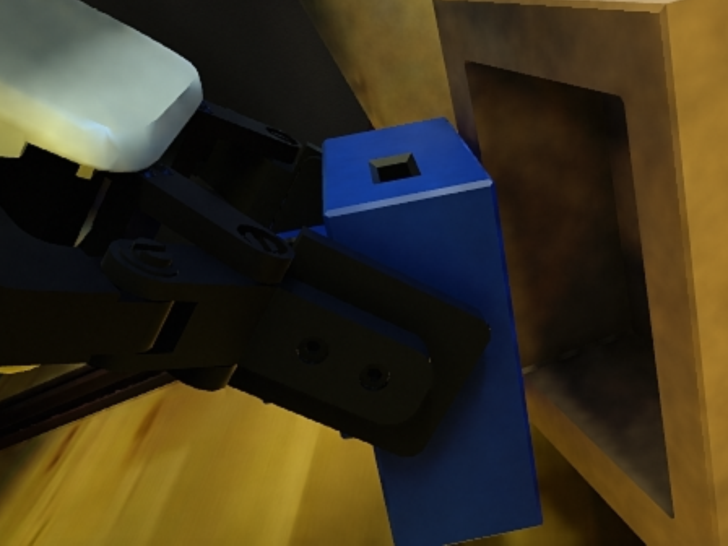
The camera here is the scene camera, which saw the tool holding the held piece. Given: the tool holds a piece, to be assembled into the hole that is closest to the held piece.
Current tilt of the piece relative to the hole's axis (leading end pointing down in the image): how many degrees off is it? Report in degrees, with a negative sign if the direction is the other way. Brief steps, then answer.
Leading end at (491, 304)
10 mm back along its center line: (449, 313)
If it were straight, that would be at (452, 318)
The difference has a component of 5.9 px up in the image
At about 4.38 px/mm, that's 5.9 / 4.38 = 1.3 mm
Its tail end leans asin(1.3 / 10) = 7° that way, so its leading end points down in the image
So: 7
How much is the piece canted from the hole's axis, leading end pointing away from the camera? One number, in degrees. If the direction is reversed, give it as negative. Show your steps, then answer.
If it were straight, the piece would be seen about 73° from end-on
It's seen about 83° from end-on
Its tail end leans 83 - 73 = 10° farther from the camera, so its leading end points closer to the camera
So: -10
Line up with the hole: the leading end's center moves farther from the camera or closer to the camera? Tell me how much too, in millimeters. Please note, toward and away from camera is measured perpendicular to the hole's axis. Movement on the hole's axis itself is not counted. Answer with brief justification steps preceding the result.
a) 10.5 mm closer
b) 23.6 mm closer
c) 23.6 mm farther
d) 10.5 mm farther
Leading end at (491, 304), hole at (559, 269)
Gap along the axis ≈ 9.1 mm
Pushed straight in, it lands at (526, 292)
Its miss has a component of 38.3 px farther from the camera
Scale that way ≈ 1.62 px/mm
Offset = 38.3 / 1.62 = 23.6 mm
So: b
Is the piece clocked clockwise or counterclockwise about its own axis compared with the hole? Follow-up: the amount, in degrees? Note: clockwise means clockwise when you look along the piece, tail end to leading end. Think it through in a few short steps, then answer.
Across its leading end, its midline runs from (467, 142) to (513, 447)
Matched to the hole, that would run from (467, 142) to (513, 446)
So it's rolled about 1° counterclockwise
So: 1° counterclockwise
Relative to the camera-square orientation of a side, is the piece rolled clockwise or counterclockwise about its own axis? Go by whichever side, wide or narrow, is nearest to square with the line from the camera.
Clockwise
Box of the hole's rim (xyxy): [463, 59, 675, 522]
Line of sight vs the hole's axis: 68°
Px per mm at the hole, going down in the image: 4.9
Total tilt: 13°
